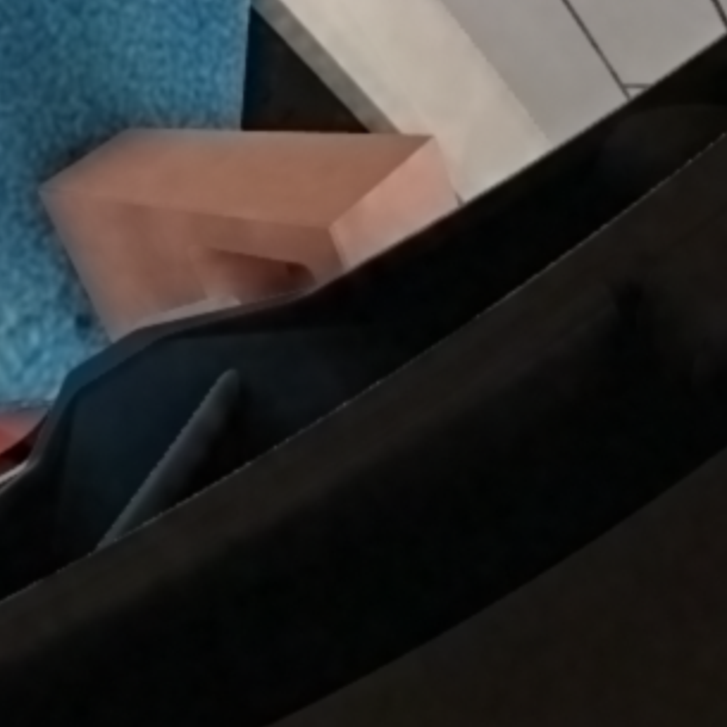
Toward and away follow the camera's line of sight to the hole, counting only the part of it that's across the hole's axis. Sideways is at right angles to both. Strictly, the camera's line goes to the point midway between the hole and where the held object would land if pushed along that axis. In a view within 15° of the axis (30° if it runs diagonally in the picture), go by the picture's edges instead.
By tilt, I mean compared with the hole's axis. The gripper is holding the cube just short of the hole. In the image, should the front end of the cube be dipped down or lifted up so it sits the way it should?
down
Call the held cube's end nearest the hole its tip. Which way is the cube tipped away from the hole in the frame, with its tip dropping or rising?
rising
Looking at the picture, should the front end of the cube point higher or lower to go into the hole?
lower
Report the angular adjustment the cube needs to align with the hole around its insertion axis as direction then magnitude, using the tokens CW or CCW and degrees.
CW 19
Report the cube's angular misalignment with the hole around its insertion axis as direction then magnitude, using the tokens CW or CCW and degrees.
CCW 19
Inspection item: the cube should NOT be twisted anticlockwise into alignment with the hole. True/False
True
